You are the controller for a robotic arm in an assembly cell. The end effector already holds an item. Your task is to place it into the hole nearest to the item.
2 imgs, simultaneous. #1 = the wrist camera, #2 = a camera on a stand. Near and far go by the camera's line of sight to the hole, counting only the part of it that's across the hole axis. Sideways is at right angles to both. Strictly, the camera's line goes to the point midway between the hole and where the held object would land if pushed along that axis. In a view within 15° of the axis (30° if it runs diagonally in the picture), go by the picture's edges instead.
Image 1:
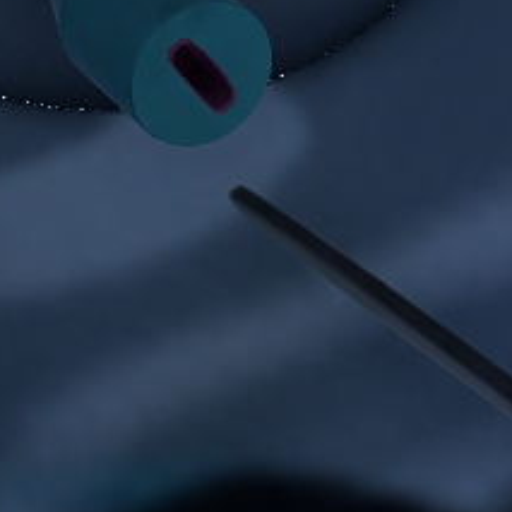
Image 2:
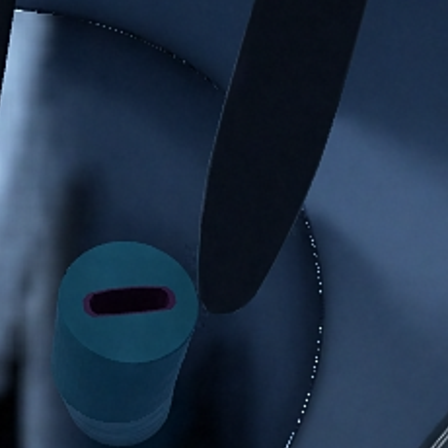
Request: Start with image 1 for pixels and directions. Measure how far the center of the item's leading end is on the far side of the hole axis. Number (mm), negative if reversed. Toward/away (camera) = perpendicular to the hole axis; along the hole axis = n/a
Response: +10
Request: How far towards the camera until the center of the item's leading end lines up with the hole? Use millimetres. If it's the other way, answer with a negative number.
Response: +10
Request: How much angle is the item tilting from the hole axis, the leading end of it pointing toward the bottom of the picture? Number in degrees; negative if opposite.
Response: +4.0
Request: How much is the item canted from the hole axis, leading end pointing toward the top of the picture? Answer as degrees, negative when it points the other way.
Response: -4.0
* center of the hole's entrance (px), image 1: (203, 75)
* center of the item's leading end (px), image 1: (242, 198)
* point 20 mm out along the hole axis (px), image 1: (279, 139)
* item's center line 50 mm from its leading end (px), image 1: (479, 371)
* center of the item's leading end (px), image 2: (223, 305)
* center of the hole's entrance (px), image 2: (129, 300)
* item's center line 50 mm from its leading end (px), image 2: (297, 38)
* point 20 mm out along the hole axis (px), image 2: (146, 227)
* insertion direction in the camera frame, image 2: [-0.23, 0.42, 0.88]
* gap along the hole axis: 10 mm
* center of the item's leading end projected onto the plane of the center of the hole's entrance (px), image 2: (210, 338)
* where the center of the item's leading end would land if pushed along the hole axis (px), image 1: (205, 164)
